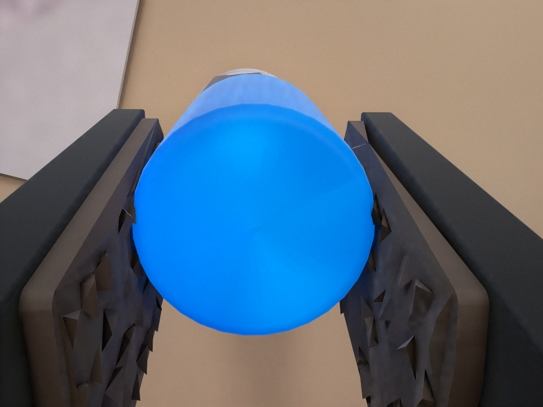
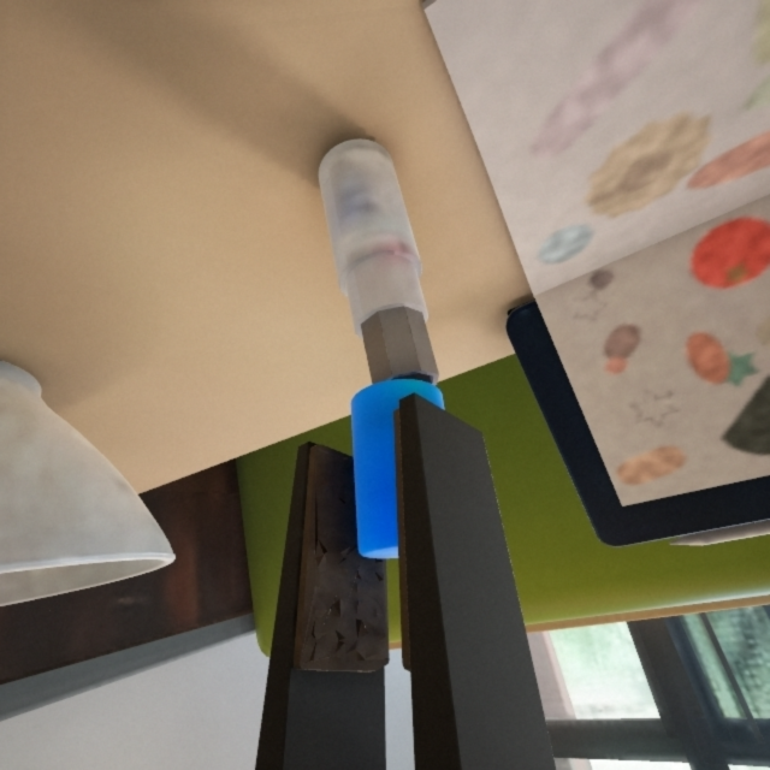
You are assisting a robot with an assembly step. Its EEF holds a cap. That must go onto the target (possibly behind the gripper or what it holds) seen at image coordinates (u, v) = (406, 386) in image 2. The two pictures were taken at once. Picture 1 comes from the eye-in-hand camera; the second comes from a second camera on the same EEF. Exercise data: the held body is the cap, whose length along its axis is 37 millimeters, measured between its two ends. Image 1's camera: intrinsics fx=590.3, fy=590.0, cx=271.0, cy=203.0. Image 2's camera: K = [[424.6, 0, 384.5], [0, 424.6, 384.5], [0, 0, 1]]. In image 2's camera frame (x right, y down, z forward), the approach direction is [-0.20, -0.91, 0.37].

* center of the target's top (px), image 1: [242, 129]
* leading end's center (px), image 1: [253, 151]
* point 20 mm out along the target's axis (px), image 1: [238, 131]
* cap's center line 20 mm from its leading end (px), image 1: [253, 184]
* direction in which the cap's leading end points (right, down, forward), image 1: [-0.03, -0.29, 0.96]
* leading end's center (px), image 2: [396, 400]
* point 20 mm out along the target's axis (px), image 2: [423, 458]
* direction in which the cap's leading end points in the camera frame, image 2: [-0.08, -0.88, 0.47]
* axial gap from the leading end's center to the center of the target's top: 4.2 mm
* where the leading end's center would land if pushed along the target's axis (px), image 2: [393, 386]
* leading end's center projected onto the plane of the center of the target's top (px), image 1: [253, 150]
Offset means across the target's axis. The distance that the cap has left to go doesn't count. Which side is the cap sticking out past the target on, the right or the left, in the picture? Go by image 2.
left
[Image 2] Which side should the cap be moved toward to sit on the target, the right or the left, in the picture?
right
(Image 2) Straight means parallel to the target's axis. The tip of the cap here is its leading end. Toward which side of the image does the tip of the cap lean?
Right
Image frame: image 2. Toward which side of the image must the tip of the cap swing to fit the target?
Left
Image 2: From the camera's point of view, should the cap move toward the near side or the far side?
Toward the far side.
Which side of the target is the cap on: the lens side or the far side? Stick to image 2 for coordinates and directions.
the lens side
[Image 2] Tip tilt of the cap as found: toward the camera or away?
As found, the tip is tilted 6.7° away from the camera.
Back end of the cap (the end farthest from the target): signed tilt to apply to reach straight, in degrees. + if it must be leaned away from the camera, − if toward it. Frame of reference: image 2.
6.7°
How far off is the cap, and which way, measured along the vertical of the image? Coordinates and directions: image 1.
3.4 mm toward the bottom
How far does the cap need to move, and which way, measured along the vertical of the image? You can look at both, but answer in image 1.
3.4 mm toward the top
